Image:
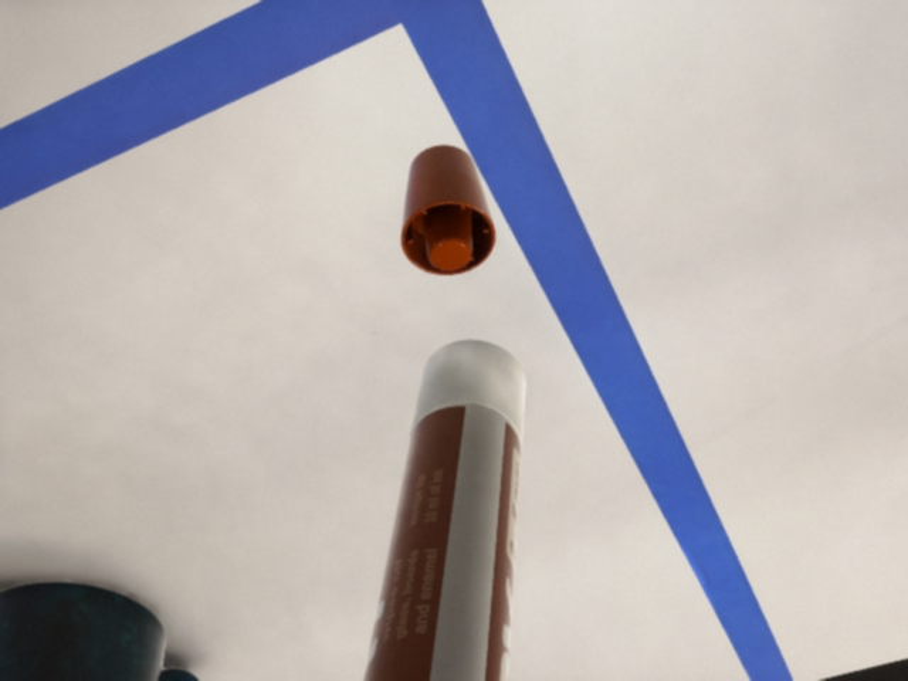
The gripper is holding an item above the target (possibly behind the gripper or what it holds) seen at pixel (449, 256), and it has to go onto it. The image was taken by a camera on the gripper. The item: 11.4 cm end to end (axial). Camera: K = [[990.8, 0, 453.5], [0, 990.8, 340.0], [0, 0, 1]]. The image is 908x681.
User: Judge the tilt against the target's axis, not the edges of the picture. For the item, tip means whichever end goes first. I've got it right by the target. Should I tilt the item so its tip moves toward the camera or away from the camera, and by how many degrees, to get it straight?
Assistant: Tip toward the camera, 9.5°
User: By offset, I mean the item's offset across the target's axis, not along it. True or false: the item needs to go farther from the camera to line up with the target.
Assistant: True
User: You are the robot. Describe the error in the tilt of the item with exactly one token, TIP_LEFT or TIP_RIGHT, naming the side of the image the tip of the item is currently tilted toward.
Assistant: TIP_RIGHT
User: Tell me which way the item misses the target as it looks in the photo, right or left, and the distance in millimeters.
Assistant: Right, 2.3 millimeters
